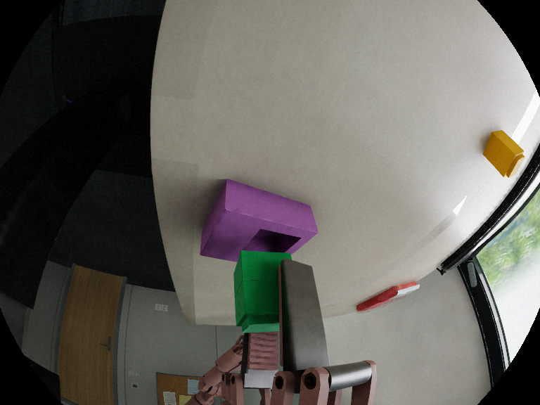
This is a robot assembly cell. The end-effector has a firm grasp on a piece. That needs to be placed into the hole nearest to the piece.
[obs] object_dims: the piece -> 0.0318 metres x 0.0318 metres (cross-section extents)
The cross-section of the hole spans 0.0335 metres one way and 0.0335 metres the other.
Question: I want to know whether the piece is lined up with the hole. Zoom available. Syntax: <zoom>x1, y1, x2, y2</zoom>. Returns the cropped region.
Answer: <zoom>190, 190, 350, 350</zoom>
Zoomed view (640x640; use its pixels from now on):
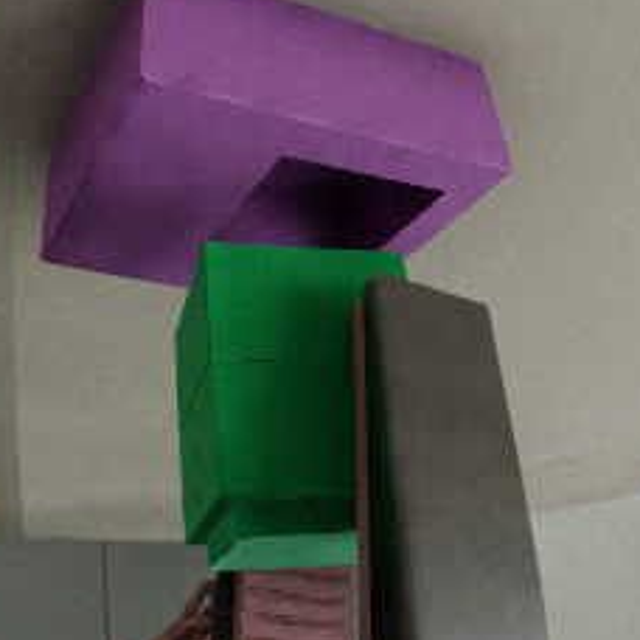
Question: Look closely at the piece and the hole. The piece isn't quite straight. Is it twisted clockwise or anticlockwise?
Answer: anticlockwise
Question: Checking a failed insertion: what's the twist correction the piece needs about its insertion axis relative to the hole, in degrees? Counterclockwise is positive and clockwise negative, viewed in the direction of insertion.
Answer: -13°
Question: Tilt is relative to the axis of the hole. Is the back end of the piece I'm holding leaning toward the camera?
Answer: Yes.
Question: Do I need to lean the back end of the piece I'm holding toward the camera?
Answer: No.
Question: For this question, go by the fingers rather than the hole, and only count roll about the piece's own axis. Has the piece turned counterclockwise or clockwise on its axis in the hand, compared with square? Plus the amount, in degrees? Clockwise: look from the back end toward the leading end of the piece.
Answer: Counterclockwise, 14°
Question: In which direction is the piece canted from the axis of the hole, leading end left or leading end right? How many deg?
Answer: Left, 1°
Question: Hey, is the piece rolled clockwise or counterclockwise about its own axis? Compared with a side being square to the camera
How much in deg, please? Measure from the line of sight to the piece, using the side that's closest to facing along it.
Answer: Clockwise, 17°
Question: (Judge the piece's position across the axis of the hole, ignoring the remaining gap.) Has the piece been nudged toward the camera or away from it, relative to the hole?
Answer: Toward it
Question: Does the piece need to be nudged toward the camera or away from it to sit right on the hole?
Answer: Away from it
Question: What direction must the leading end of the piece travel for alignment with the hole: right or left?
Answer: Right
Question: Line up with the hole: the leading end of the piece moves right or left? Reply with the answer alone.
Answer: Right
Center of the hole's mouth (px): [320, 222]
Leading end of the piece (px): [281, 298]
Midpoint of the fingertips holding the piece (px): [352, 368]
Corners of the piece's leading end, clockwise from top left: [203, 240], [403, 251], [343, 341], [174, 336]
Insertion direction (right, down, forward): [-0.11, -0.74, 0.67]
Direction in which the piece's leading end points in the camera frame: [-0.13, -0.68, 0.72]
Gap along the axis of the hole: 16.8 mm
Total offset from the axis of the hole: 9.8 mm
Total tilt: 4°
